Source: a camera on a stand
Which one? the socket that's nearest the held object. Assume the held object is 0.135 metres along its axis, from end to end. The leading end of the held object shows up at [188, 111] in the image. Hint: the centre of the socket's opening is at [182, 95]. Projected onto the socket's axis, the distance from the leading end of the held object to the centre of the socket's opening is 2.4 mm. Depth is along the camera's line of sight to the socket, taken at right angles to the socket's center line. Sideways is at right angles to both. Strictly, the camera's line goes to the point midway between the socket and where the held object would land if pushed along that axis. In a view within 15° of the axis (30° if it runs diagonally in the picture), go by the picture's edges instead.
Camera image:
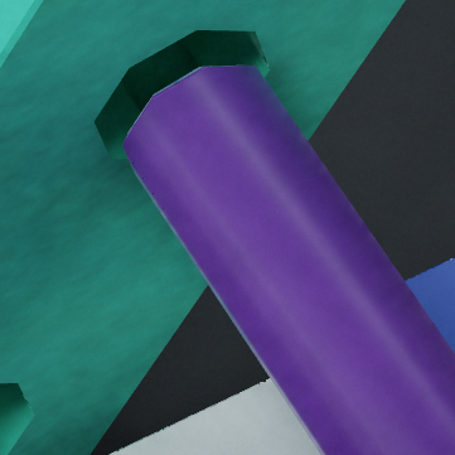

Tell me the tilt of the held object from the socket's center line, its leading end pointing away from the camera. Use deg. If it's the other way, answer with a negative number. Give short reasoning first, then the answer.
If it were straight, the held object would be seen about 58° from end-on
It's seen about 60° from end-on
Its tail end leans 60 - 58 = 2° away from the camera, so its leading end points towards the camera
Answer: -2
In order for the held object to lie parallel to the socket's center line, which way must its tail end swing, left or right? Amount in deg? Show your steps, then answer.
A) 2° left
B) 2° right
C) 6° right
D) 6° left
Leading end at [188, 111]
50 mm back along its center line: [408, 435]
If it were straight, that would be at [391, 435]
The difference has a component of 14.4 px right
At about 9.02 px/mm, that's 14.4 / 9.02 = 1.6 mm
Its tail end leans asin(1.6 / 50) = 2° that way, so its leading end points left
Answer: A
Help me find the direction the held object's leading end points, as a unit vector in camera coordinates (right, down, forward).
[-0.46, -0.71, 0.54]
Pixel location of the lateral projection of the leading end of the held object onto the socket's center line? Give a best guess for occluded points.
[191, 110]
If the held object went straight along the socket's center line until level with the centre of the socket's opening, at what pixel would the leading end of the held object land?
[179, 96]
